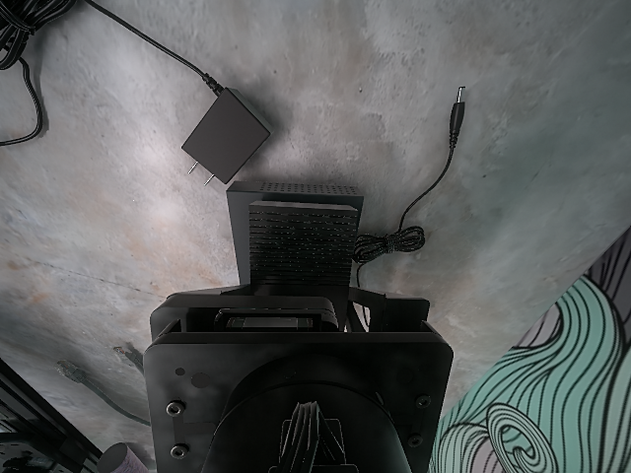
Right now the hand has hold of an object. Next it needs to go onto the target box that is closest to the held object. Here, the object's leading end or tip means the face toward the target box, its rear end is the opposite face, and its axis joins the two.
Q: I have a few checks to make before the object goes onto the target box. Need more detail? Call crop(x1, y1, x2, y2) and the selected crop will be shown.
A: crop(110, 100, 460, 450)
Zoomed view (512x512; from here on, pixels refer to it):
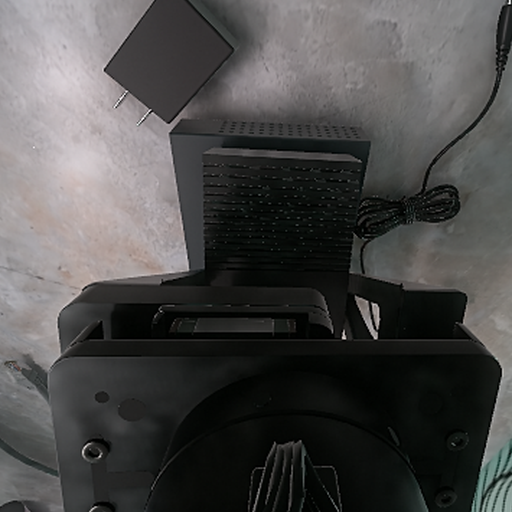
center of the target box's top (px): [269, 258]
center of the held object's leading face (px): [276, 278]
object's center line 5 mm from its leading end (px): [276, 282]
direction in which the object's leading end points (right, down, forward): [-0.08, -0.26, 0.96]
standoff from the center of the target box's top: 22.5 mm
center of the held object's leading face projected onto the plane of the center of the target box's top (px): [276, 251]

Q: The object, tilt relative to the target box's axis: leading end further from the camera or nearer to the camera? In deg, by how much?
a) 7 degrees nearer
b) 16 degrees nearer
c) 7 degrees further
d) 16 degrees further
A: d

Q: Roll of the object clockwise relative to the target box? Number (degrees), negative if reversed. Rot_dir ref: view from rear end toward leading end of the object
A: 1

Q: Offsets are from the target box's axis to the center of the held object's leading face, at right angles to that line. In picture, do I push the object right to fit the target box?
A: No

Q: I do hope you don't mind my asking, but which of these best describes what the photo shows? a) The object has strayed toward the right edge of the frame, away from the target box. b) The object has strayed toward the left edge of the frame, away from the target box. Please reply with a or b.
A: a

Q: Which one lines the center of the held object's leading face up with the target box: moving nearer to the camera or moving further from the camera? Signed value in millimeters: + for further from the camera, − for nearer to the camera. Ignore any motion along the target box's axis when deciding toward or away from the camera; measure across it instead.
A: 6.0

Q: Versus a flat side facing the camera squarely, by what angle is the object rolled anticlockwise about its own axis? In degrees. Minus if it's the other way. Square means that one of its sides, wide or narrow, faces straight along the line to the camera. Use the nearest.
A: -3
